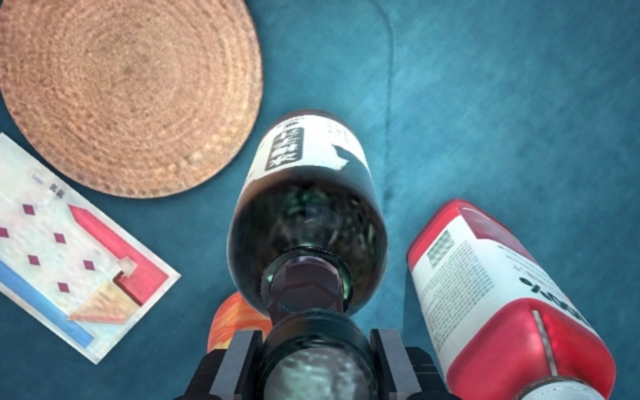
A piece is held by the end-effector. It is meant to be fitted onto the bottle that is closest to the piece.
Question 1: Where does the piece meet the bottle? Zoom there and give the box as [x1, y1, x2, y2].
[220, 180, 440, 400]
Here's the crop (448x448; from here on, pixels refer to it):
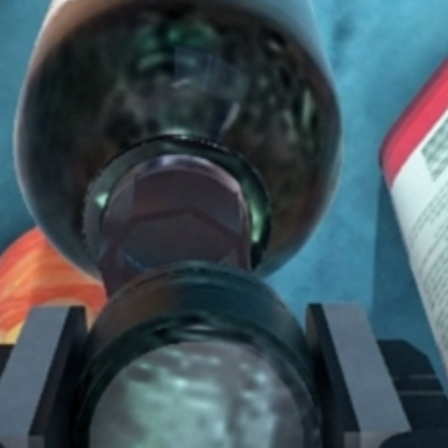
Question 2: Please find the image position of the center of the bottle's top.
(175, 275)
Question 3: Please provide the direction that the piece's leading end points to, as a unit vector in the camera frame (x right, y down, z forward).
[-0.01, -0.16, 0.99]
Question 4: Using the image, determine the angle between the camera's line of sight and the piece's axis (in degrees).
25 degrees
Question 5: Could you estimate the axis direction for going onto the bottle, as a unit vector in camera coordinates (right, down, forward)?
[-0.01, -0.32, 0.95]
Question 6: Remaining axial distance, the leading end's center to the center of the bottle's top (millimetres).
31.2 mm
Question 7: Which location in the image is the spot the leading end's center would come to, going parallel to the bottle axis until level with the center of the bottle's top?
(195, 249)
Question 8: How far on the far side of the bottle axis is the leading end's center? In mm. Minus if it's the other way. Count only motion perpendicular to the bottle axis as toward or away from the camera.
-4.4
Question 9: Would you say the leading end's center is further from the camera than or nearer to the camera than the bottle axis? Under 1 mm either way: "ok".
nearer
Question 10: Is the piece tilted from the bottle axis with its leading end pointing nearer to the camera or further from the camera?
further
